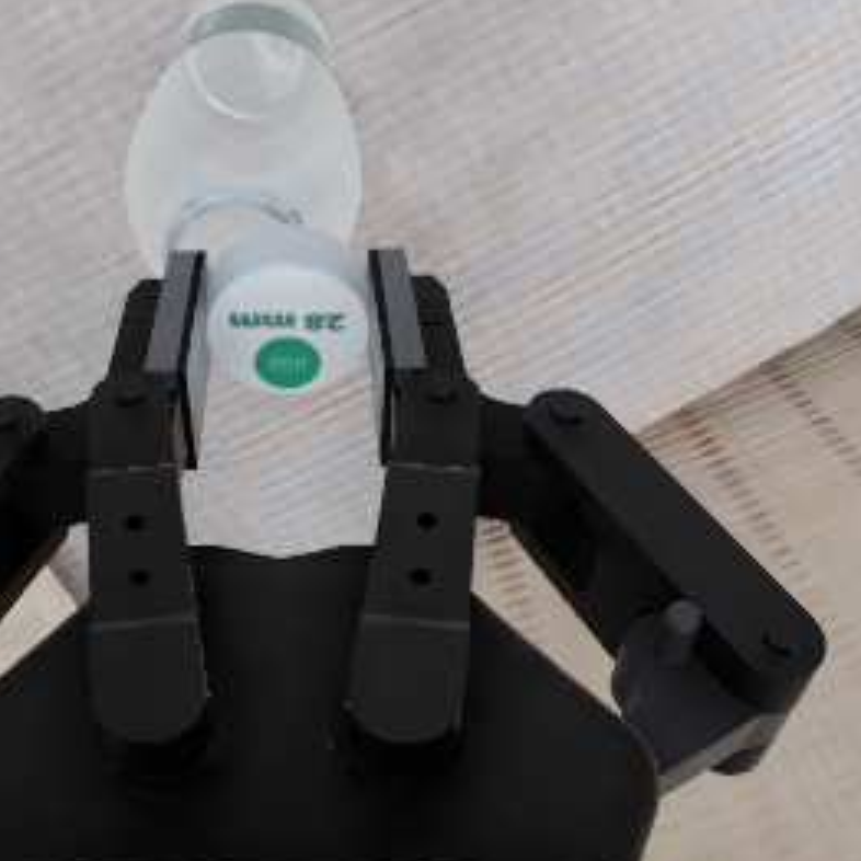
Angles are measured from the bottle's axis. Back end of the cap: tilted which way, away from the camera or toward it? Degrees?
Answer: Away from the camera, 11.8°
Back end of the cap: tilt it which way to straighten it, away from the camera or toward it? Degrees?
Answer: Toward the camera, 11.8°
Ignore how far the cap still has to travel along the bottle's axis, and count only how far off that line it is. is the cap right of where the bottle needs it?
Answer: yes
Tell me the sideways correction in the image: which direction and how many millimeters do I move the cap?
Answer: Left, 10.3 mm
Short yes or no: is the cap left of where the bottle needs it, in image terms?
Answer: No
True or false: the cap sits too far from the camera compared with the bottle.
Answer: False
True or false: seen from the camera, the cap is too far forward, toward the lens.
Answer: True
